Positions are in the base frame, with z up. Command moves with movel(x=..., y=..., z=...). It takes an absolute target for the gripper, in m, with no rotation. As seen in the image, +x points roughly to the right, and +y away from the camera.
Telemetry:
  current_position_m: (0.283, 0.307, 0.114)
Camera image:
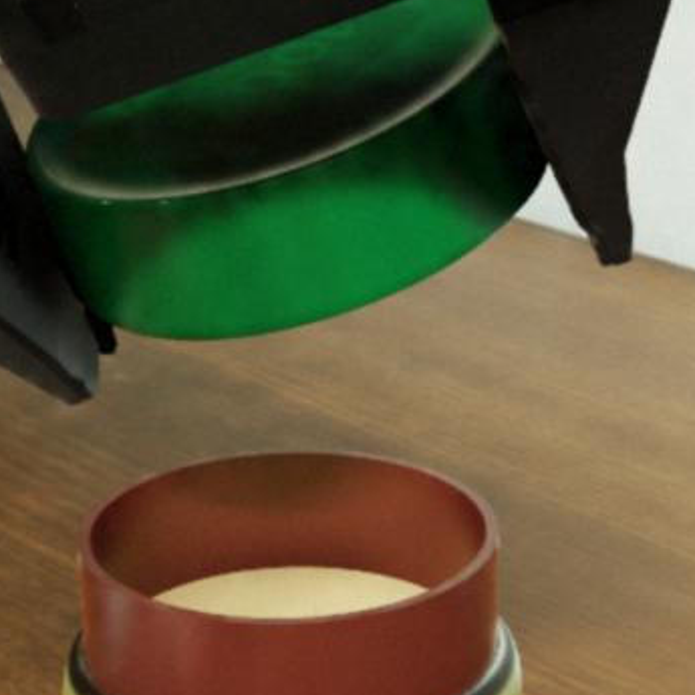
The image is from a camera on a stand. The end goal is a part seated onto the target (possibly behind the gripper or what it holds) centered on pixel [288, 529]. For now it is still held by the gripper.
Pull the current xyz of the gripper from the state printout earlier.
(0.283, 0.307, 0.114)
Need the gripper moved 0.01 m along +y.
movel(x=0.283, y=0.317, z=0.114)
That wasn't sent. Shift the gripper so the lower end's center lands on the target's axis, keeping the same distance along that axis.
movel(x=0.279, y=0.301, z=0.114)
